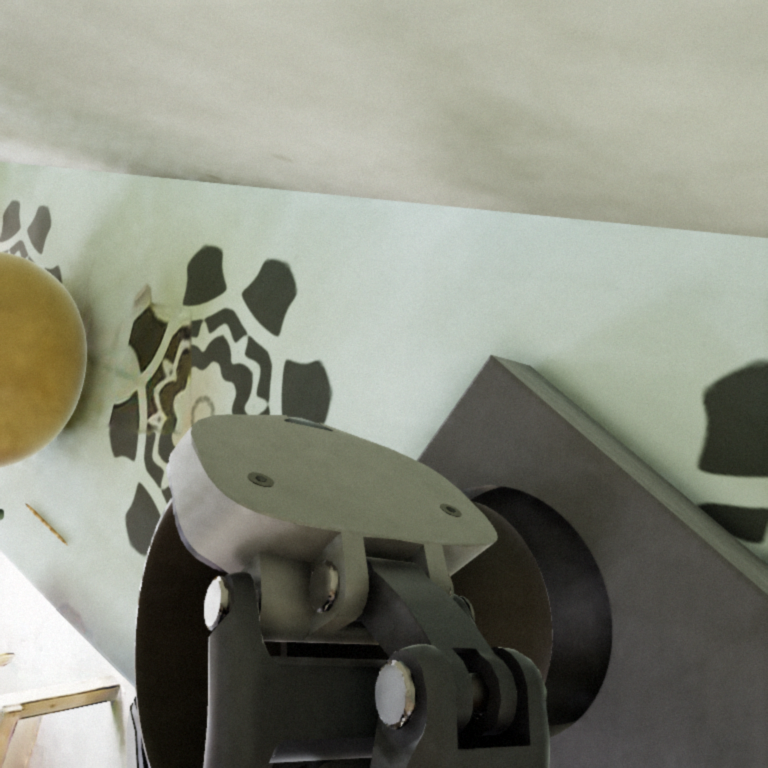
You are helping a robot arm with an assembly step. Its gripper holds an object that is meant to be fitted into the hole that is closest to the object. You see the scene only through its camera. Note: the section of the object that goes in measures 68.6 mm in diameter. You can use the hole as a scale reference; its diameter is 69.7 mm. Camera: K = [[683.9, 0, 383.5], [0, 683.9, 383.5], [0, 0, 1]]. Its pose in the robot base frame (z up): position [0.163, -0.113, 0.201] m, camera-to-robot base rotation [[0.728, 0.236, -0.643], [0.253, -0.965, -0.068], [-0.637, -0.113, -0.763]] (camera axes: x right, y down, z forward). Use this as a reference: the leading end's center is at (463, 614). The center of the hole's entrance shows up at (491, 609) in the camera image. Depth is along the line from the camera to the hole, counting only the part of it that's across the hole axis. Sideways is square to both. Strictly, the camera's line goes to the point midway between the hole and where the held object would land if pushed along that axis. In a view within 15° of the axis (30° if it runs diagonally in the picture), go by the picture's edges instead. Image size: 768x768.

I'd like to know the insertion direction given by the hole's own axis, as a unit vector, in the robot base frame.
[0.00, 0.00, -1.00]
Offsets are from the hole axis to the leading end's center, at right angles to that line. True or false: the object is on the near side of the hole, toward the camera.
False
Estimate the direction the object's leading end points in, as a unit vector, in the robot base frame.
[0.20, 0.02, -0.98]
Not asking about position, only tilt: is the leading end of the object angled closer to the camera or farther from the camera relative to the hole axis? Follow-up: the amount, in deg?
Closer, 10°
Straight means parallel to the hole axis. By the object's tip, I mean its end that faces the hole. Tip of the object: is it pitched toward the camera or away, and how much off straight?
Toward, 10°
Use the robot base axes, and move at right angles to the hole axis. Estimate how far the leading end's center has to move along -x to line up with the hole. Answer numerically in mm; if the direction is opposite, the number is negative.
-5.0
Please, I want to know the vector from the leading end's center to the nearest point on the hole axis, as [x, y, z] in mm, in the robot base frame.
[5.0, 3.1, 0.0]
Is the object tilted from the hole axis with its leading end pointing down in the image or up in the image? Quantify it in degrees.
Down, 6°
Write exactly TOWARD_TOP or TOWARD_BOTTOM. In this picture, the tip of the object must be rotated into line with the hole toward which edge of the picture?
TOWARD_TOP
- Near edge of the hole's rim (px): (603, 579)
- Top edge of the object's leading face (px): (441, 505)
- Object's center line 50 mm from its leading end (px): (315, 630)
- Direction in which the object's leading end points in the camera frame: [0.77, 0.13, 0.62]
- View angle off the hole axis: 32°
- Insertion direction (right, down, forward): [0.64, 0.11, 0.76]
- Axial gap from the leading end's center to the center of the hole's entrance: 5.8 mm
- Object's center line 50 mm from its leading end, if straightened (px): (342, 646)
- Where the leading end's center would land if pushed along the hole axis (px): (474, 611)
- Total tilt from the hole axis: 11°
